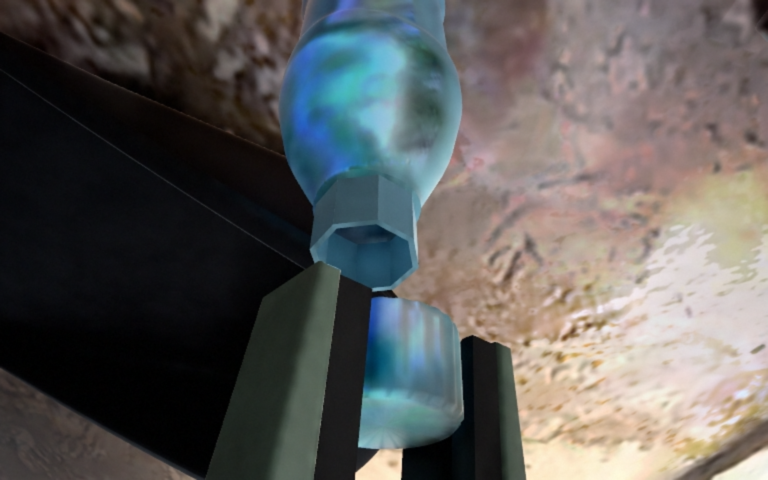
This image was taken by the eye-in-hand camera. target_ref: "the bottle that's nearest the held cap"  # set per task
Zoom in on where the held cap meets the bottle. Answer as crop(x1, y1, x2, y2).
crop(250, 150, 580, 480)
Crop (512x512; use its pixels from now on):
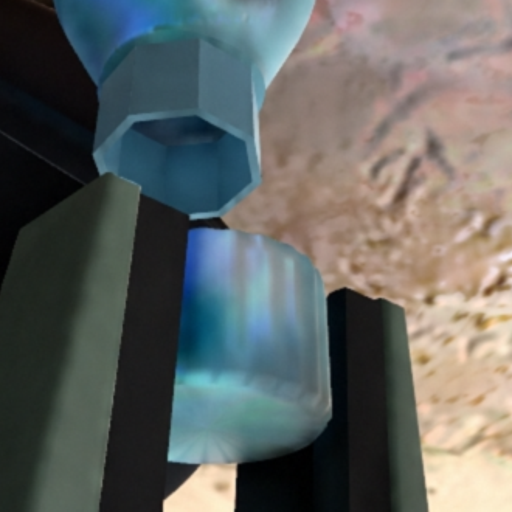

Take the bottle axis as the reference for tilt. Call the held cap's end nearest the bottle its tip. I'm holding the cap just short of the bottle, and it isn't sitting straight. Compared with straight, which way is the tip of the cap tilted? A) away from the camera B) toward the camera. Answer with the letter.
B

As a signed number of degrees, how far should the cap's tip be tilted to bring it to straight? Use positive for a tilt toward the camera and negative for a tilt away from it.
-7.1°

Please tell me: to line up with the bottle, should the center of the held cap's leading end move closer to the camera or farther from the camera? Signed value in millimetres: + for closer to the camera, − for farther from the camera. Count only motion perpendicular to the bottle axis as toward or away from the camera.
1

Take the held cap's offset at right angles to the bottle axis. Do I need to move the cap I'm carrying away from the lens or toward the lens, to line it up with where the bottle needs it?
I need to move it toward the lens.

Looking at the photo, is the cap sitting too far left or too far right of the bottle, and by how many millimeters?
Too far right, 5 mm

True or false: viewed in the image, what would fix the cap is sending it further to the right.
False

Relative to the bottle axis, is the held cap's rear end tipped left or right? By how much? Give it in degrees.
Left, 0.5 degrees

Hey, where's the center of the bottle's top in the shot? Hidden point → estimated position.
(178, 168)

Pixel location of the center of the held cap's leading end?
(209, 287)

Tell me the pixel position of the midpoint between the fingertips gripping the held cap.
(219, 282)

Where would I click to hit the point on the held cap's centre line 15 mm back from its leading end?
(207, 391)

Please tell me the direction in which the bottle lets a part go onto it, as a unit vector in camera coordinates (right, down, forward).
[0.01, -0.71, 0.70]

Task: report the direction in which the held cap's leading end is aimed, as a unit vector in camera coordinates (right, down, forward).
[0.02, -0.79, 0.61]

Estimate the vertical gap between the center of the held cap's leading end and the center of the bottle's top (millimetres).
21 mm

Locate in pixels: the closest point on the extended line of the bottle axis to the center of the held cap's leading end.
(173, 280)

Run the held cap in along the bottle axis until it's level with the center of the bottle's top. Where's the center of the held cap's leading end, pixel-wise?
(210, 175)
